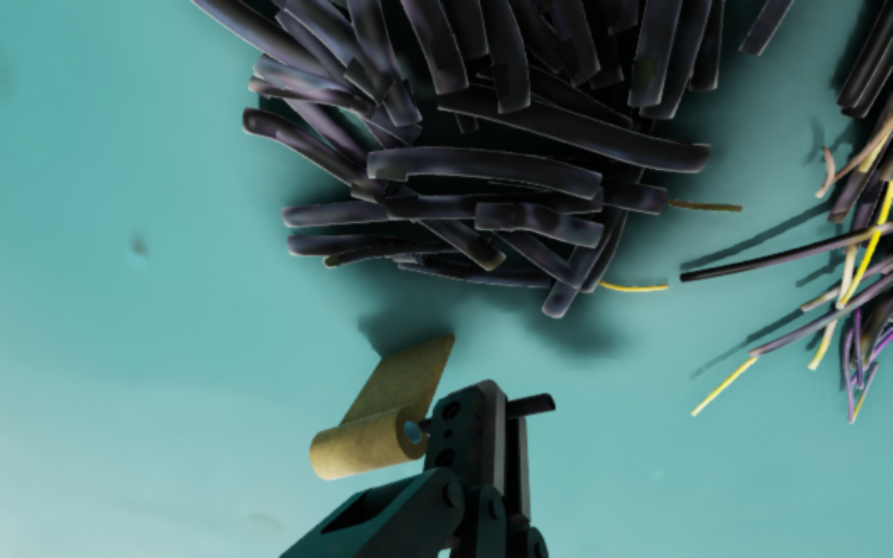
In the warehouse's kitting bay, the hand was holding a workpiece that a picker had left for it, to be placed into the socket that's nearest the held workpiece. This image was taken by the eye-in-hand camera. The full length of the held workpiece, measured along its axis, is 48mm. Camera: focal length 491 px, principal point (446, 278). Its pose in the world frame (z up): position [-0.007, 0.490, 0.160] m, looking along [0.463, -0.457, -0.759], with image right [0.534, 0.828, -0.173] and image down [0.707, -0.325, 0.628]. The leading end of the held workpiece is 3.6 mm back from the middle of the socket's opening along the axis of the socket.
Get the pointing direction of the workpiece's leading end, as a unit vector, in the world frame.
[0.03, -1.00, -0.06]
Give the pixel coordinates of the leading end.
(424, 427)
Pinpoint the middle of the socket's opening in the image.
(412, 432)
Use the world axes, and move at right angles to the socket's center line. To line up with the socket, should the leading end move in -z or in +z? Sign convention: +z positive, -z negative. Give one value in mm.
2
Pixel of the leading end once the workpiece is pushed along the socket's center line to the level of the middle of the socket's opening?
(416, 429)
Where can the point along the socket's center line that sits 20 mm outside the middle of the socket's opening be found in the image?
(460, 419)
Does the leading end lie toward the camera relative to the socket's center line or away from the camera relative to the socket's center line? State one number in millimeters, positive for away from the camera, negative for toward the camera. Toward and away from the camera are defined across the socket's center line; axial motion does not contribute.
3
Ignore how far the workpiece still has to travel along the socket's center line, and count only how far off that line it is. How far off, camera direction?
3 mm too far from the camera.
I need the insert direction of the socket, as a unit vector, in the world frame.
[0.04, -1.00, 0.00]
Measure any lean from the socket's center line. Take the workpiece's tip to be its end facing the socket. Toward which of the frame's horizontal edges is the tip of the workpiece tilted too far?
Toward the top edge
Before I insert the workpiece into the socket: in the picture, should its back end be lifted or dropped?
Lifted
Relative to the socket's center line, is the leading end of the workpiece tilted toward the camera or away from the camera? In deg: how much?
Away, 1.9 degrees
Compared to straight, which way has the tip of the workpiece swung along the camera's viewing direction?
Away from the camera
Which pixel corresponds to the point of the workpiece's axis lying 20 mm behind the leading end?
(472, 417)
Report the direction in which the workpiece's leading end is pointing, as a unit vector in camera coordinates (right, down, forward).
[-0.80, 0.31, 0.51]
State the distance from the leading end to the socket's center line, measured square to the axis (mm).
3 mm
